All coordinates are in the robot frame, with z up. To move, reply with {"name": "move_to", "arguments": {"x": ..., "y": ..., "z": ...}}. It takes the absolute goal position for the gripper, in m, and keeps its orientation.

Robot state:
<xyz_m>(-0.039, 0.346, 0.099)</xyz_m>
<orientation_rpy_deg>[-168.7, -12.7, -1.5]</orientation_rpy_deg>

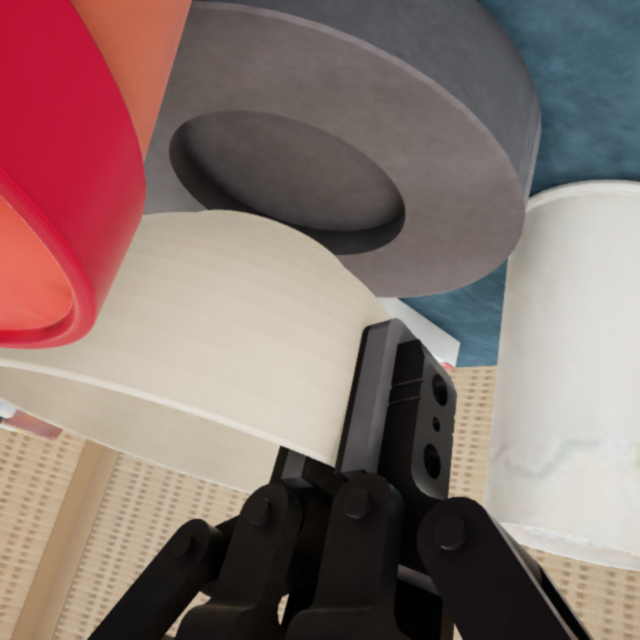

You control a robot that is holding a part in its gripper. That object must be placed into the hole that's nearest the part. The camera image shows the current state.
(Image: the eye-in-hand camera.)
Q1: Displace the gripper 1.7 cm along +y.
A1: {"name": "move_to", "arguments": {"x": -0.039, "y": 0.363, "z": 0.099}}
